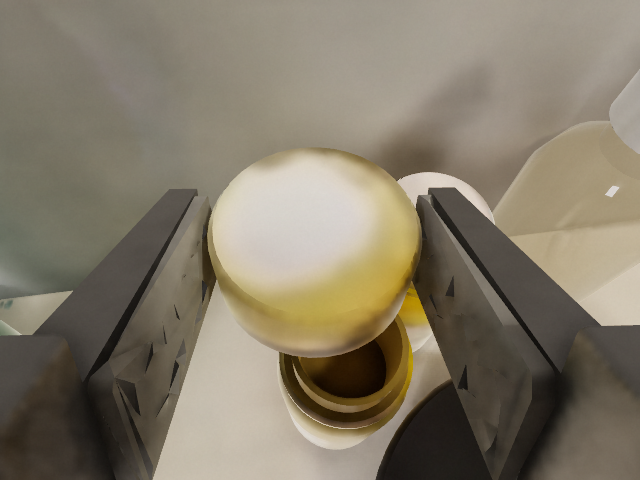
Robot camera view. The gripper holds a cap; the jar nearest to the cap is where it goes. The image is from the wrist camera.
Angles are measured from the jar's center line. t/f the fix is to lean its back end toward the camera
true
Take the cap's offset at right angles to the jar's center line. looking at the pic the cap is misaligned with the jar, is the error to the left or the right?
to the left
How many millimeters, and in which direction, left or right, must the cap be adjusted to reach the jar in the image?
8 mm, right
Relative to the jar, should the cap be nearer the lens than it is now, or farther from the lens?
Nearer
